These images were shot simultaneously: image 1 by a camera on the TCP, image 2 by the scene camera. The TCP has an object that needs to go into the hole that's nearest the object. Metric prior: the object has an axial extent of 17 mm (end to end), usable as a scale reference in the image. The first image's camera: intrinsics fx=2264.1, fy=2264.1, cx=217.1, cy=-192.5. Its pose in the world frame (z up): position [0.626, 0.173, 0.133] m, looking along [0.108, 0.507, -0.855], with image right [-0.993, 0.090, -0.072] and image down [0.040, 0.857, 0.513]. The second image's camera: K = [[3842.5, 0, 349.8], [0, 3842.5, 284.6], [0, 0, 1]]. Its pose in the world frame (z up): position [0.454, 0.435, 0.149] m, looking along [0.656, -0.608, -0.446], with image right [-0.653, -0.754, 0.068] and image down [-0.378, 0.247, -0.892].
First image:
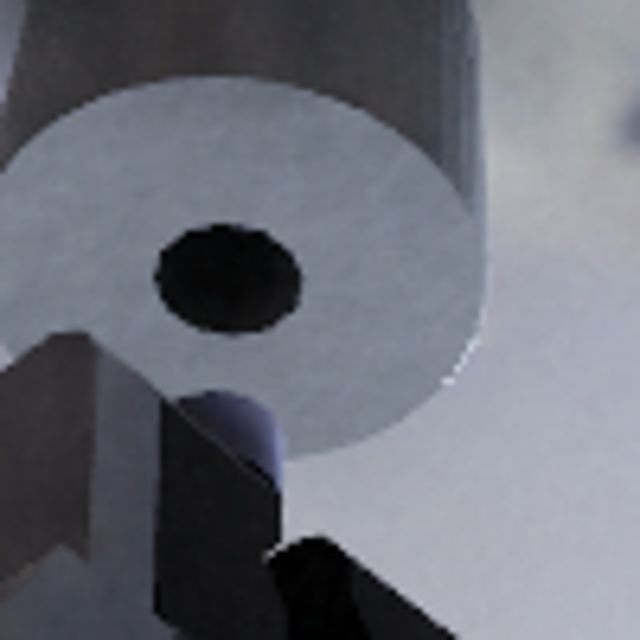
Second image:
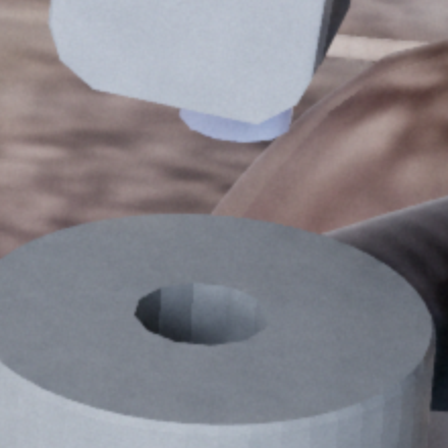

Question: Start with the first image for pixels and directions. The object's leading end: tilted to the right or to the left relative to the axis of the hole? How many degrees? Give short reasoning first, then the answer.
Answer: Leading end at (216, 440)
10 mm back along its center line: (210, 574)
If it were straight, that would be at (203, 575)
The difference has a component of 6.0 px to the right
At about 18.07 px/mm, that's 6.0 / 18.07 = 0.3 mm
Its tail end leans asin(0.3 / 10) = 2° that way, so its leading end points to the left
Final answer: Left, 2°

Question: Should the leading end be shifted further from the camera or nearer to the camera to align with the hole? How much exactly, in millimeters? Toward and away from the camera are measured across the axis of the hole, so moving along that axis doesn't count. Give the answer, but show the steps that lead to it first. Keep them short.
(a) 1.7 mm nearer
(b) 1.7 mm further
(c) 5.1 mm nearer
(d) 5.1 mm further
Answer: The first image: leading end at (216, 440), hole at (228, 280)
The second image: leading end at (235, 117), hole at (202, 313)
Let g be the gap along the axis, d the offset away from the first image's camera, and s the offset to the right in the first image
s ≈ 0.2 mm
In the first image it looks 9.2 mm out along the axis: 0.68 g + 0.73 d = 9.2
In the second image it looks 14.0 mm out along the axis: 0.89 g - 0.24 d - 0.39 s = 14.0
Solving: g = 15.4 mm, d = -1.7 mm
Final answer: b
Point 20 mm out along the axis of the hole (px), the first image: (204, 520)
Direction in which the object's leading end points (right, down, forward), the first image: [0.04, -0.50, 0.87]
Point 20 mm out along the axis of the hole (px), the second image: (216, 60)
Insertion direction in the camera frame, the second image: [-0.07, 0.89, 0.45]
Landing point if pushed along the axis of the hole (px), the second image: (224, 310)
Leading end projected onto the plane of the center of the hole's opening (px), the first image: (234, 261)
